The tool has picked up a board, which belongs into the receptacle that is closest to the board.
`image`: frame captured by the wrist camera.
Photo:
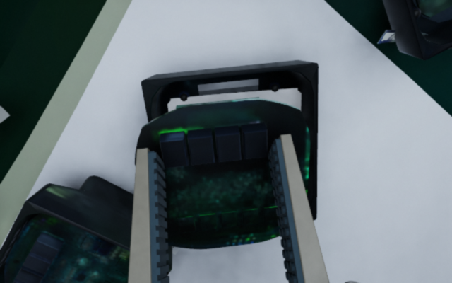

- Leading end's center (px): [224, 171]
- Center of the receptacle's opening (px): [237, 157]
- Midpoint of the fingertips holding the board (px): [214, 147]
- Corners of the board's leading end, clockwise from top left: [176, 104], [258, 96], [262, 224], [196, 232]
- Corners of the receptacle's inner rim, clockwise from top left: [144, 84], [315, 66], [313, 217], [172, 233]
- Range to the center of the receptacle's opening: 17.3 cm
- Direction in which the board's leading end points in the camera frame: [-0.09, -0.48, 0.87]
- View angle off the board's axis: 34°
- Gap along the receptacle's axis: 7.1 mm
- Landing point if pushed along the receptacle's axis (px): [223, 166]
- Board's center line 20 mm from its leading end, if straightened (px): [226, 191]
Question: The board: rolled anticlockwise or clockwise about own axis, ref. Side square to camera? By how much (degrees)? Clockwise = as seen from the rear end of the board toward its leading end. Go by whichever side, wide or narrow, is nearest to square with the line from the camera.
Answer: Clockwise, 2°
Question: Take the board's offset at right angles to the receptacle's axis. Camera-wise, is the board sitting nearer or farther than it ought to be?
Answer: farther
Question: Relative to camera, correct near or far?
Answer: Near
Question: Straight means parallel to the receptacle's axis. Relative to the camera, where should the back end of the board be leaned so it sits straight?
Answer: Toward the camera
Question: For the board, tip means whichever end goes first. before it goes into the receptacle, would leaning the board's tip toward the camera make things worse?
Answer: yes
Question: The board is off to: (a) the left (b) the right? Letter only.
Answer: a
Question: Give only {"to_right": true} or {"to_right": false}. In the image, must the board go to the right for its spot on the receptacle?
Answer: {"to_right": true}
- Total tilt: 8°
